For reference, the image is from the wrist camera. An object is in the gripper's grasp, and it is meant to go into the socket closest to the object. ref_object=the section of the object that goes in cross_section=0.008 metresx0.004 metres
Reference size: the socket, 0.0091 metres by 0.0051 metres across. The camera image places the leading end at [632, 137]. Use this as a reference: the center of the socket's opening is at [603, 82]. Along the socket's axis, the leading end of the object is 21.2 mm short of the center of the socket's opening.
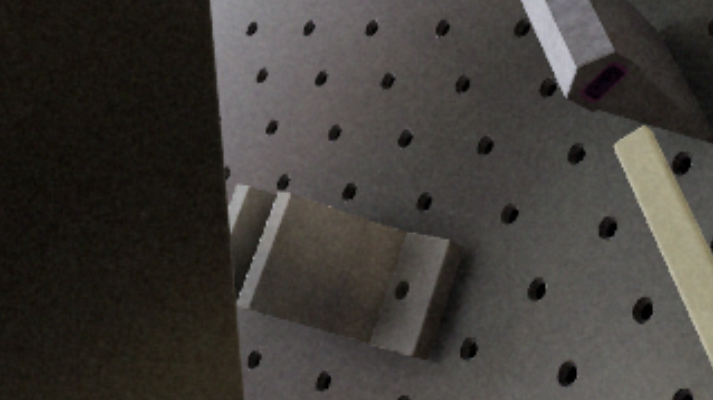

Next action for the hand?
Turn the object 15° counterclockwise, as seen from its tail end. Move the object 5.2 mm away from the camera. Then slide it straight in.
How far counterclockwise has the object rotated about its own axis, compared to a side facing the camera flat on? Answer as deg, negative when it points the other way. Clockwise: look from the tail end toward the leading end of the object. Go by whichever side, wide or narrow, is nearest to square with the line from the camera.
11
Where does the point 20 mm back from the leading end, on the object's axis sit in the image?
[667, 211]
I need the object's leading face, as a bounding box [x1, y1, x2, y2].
[613, 123, 651, 151]
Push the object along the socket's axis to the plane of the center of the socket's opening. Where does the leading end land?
[597, 67]
